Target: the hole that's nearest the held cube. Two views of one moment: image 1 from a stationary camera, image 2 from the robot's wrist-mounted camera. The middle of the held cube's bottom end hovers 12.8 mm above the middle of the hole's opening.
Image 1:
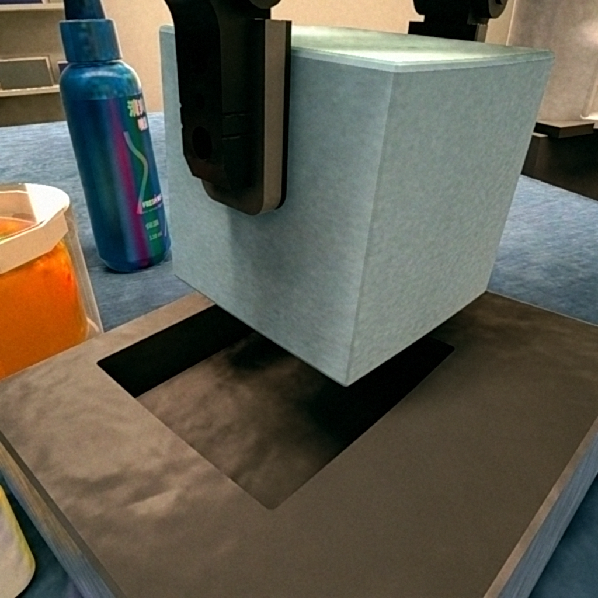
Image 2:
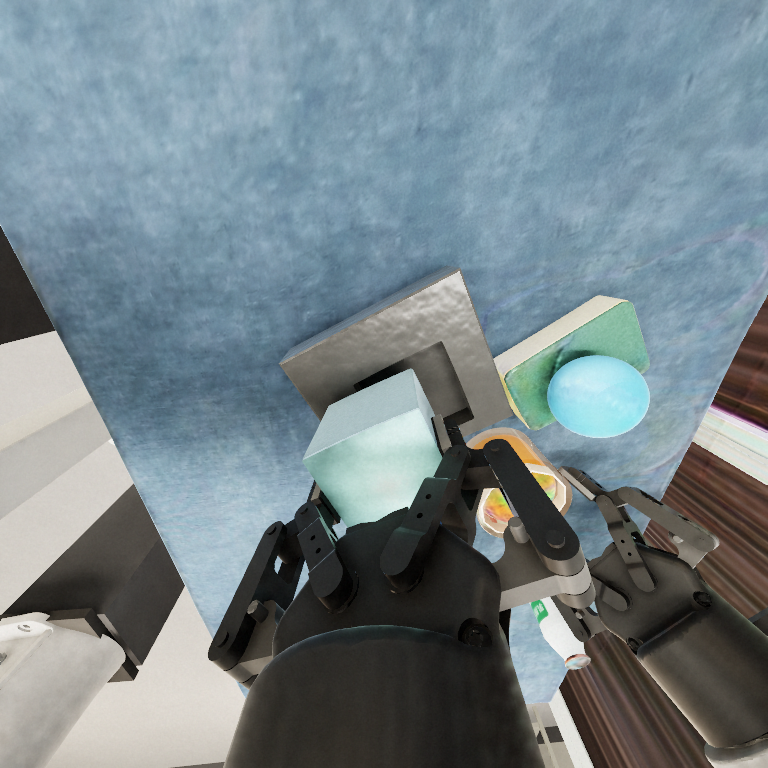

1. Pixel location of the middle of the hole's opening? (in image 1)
(275,356)

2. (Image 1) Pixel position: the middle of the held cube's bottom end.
(330,285)

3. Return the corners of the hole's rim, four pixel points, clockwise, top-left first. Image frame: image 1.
(91,363), (277,274), (459,348), (271,514)

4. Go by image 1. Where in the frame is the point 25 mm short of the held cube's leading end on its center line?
(338,210)

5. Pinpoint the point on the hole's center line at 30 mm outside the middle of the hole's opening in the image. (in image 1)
(268,264)

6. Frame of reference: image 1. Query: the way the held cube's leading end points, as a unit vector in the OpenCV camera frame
[-0.06, 0.86, 0.51]

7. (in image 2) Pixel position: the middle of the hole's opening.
(416,401)

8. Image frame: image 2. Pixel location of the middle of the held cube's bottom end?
(389,424)

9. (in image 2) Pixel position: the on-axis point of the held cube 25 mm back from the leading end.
(389,441)

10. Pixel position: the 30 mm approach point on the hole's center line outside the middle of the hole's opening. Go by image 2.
(423,421)

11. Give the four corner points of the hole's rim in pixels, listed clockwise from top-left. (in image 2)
(351,384), (441,339), (475,418), (395,453)

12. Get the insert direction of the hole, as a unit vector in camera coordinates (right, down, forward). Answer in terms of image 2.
[-0.06, -0.42, 0.91]

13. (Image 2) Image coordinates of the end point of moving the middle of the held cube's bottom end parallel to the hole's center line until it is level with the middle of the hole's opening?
(388,415)

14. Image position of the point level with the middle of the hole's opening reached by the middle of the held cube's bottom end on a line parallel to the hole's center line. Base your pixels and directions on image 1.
(331,320)

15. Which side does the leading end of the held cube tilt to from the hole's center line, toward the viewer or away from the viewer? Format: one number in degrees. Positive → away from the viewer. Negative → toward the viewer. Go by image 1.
1

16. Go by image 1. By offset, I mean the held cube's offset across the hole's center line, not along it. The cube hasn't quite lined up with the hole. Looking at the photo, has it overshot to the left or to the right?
It has overshot to the right.

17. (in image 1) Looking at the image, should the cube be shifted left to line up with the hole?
Yes

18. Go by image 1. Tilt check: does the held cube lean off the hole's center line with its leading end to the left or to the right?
Left

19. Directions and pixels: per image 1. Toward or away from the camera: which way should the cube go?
Toward the camera
